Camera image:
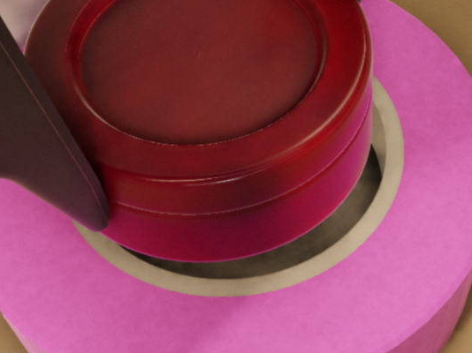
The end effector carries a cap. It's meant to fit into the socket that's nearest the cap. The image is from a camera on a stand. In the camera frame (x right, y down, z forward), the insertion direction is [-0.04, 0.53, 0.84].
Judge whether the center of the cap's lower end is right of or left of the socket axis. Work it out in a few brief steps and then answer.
Lower end at (214, 127), socket at (233, 143)
Gap along the axis ≈ 7.0 mm
Pushed straight in, it lands at (218, 156)
Its miss has a component of 15.7 px left
Scale that way ≈ 6.77 px/mm
Offset = 15.7 / 6.77 = 2.3 mm
Answer: Left
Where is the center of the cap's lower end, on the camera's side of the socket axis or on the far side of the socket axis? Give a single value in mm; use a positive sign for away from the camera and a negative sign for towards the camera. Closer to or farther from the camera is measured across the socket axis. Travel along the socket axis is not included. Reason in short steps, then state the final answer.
Lower end at (214, 127), socket at (233, 143)
Gap along the axis ≈ 7.0 mm
Pushed straight in, it lands at (218, 156)
Its miss has a component of 10.7 px towards the camera
Scale that way ≈ 5.36 px/mm
Offset = 10.7 / 5.36 = 2.0 mm
Answer: -2.0
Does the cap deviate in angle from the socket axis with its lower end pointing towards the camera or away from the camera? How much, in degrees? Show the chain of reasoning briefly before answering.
If it were straight, the cap would be seen about 39° from end-on
It's seen about 40° from end-on
Its top leans 40 - 39 = 1° away from the camera, so its lower end points towards the camera
Answer: Towards, 1°
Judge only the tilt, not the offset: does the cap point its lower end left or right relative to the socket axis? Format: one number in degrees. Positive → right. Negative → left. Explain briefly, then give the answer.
Lower end at (214, 127)
10 mm back along its center line: (205, 79)
If it were straight, that would be at (206, 80)
The difference has a component of 1.4 px left
At about 7.66 px/mm, that's 1.4 / 7.66 = 0.2 mm
Its top leans asin(0.2 / 10) = 1° that way, so its lower end points right
Answer: 1
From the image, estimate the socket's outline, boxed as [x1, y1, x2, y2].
[76, 31, 385, 279]
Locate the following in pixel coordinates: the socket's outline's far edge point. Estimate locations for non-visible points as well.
(216, 33)
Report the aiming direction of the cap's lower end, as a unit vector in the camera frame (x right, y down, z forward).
[-0.02, 0.54, 0.84]
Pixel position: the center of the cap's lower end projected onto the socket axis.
(229, 114)
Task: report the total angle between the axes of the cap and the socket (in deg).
1°
